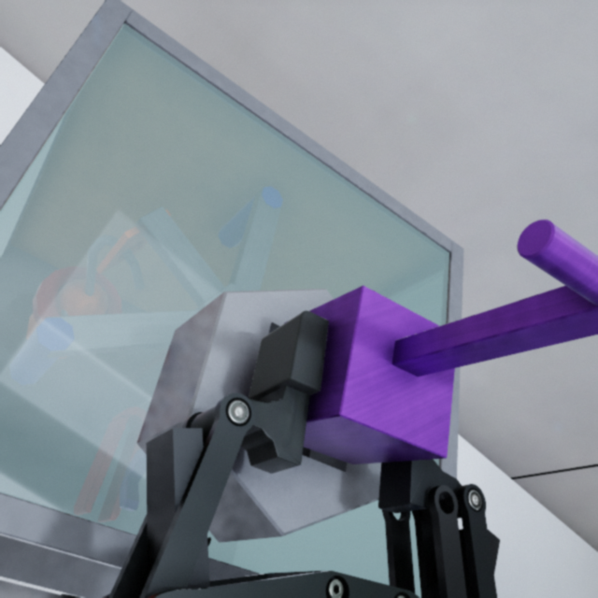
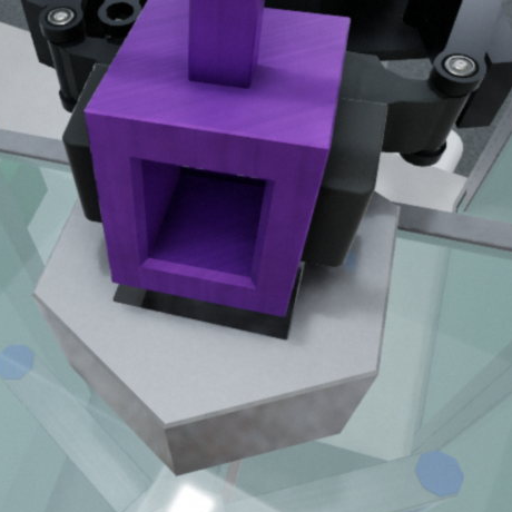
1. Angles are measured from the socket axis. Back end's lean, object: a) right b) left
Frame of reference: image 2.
a
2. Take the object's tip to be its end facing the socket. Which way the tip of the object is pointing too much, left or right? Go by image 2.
It points too much to the left.
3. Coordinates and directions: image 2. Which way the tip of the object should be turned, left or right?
It should be turned to the right.
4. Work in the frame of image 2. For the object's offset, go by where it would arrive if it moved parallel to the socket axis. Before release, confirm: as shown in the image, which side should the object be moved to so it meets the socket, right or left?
Right
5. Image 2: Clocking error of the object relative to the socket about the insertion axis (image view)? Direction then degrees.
CCW 2 deg
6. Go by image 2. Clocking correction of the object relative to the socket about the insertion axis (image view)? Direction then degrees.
CW 2 deg
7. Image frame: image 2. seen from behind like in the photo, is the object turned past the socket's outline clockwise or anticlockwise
anticlockwise
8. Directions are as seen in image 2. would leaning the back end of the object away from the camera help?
no
